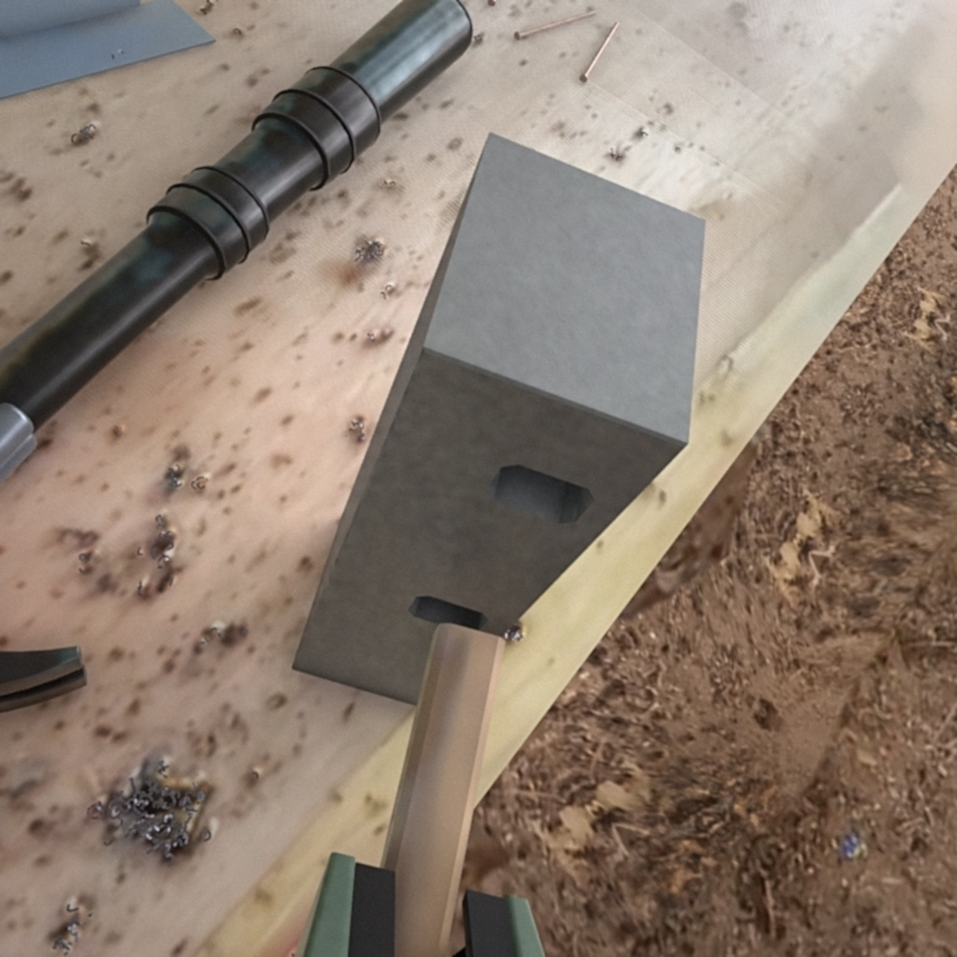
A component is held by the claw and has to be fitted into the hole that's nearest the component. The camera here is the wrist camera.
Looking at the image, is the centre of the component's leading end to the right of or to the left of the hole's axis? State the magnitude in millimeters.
Right, 5.9 mm
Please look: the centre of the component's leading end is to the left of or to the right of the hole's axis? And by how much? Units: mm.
Right, 5.9 mm
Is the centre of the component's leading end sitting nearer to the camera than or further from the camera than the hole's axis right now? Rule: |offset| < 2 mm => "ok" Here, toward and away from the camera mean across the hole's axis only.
Nearer
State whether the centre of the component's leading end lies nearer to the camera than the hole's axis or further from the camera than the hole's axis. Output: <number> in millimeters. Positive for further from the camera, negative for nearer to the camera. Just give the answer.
-5.6
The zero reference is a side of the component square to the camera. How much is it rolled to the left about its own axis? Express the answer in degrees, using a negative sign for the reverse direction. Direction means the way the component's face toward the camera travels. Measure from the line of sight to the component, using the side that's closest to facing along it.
-9
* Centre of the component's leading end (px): (469, 636)
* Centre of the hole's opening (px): (447, 614)
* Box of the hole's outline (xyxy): [405, 592, 492, 635]
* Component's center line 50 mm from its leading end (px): (418, 879)
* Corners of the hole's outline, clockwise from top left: (419, 592), (492, 615), (474, 635), (405, 613)
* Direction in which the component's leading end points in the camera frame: [0.20, -0.86, 0.47]
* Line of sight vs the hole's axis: 66°
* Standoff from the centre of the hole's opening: 6.4 mm
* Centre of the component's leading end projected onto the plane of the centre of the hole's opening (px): (475, 610)
